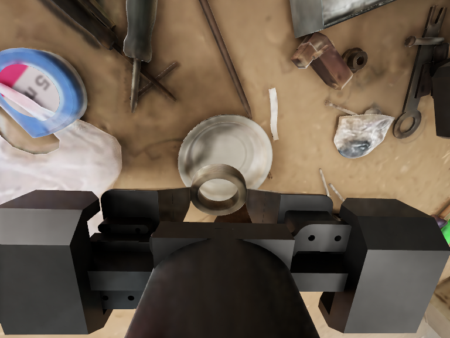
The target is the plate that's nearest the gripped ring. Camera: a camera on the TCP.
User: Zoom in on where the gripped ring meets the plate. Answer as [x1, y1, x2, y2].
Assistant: [90, 50, 330, 290]
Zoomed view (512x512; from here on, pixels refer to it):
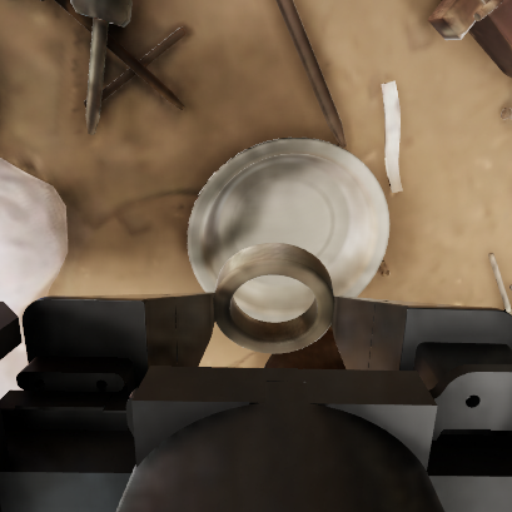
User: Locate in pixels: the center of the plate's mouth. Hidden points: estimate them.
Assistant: [292, 242]
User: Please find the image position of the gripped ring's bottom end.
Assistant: [274, 290]
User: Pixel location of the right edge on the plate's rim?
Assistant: [382, 208]
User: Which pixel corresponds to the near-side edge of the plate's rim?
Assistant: [260, 152]
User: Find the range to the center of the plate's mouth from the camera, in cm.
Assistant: 21.1 cm
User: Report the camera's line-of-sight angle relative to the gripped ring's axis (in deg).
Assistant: 39°
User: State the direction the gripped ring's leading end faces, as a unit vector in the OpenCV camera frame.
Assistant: [-0.02, -0.55, 0.83]
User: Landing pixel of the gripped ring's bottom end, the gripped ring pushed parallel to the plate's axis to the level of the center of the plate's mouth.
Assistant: [262, 252]
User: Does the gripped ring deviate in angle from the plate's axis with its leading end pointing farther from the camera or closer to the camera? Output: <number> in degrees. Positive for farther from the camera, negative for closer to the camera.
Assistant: -4
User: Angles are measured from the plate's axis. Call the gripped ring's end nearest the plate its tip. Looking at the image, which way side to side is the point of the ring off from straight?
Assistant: Right
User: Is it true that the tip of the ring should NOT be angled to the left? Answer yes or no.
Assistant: no
